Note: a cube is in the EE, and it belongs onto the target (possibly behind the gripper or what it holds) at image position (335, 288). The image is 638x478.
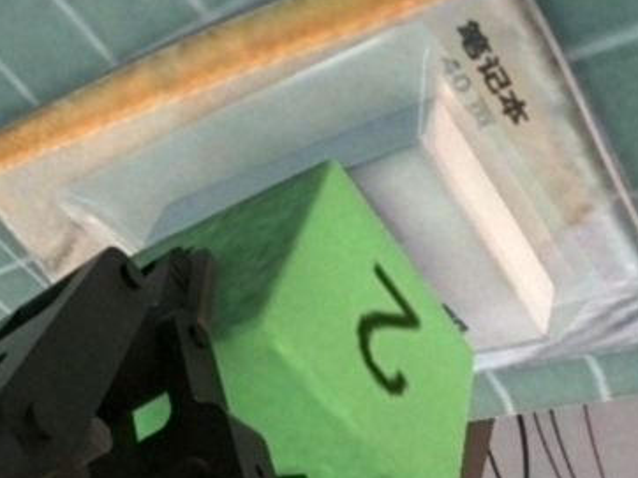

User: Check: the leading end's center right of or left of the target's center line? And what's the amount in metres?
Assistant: left, 0.0085 m
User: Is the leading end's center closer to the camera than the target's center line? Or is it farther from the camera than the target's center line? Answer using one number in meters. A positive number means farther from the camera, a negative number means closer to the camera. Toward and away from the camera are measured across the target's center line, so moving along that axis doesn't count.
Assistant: -0.0063
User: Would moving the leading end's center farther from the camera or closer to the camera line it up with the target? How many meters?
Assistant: farther, 0.0063 m
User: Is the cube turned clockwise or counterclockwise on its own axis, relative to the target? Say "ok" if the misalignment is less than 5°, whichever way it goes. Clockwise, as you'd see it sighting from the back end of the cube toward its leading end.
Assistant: ok
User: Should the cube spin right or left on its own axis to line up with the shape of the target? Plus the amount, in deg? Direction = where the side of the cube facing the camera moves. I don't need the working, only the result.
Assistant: left, 1°
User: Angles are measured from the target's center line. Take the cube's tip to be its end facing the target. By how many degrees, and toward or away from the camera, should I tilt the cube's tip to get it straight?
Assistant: 14 degrees, toward the camera.
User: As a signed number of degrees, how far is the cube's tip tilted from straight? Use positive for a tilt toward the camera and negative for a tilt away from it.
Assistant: -14°
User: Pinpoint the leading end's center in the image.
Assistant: (296, 304)
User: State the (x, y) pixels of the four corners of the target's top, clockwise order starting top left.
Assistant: (121, 243), (424, 125), (572, 339), (278, 394)
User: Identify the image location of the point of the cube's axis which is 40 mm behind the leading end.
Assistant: (256, 406)
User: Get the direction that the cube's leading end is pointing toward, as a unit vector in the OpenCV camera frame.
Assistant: [0.20, -0.61, 0.77]
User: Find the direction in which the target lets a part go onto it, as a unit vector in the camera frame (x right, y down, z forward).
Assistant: [0.28, -0.76, 0.59]
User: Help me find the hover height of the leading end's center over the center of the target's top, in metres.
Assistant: 0.0150 m
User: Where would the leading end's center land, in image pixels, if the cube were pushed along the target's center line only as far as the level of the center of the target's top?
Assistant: (312, 264)
